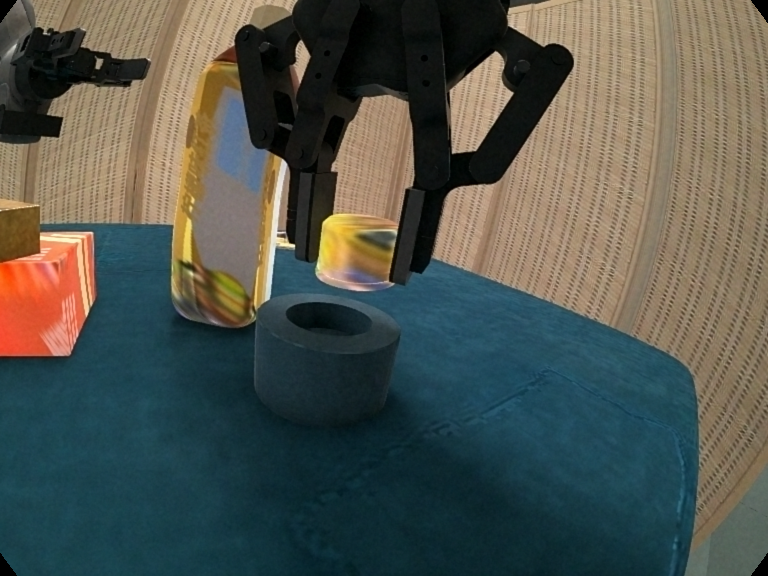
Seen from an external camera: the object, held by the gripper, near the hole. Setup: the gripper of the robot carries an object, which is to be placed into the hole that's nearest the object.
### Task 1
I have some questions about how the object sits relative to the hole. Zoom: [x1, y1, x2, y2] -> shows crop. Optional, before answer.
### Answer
[230, 170, 430, 370]
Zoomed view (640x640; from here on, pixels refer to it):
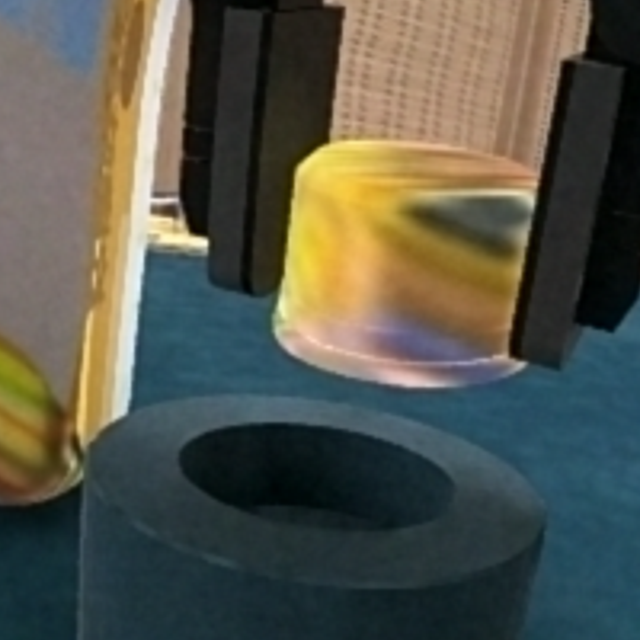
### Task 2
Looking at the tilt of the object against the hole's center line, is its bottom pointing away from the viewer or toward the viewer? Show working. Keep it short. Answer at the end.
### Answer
If it were straight, the object would be seen about 77° from end-on
It's seen about 68° from end-on
Its top leans 77 - 68 = 9° toward the viewer, so its bottom points away from the viewer
Answer: away
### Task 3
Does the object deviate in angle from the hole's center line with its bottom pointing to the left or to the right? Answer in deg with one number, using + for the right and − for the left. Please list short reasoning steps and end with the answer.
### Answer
Bottom at [403, 335]
20 mm back along its center line: [421, 192]
If it were straight, that would be at [429, 189]
The difference has a component of 7.4 px to the left
At about 7.69 px/mm, that's 7.4 / 7.69 = 1.0 mm
Its top leans asin(1.0 / 20) = 3° that way, so its bottom points to the right
Answer: +3
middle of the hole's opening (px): [318, 470]
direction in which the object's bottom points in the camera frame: [-0.15, 0.90, 0.40]
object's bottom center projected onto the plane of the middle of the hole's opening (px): [378, 480]
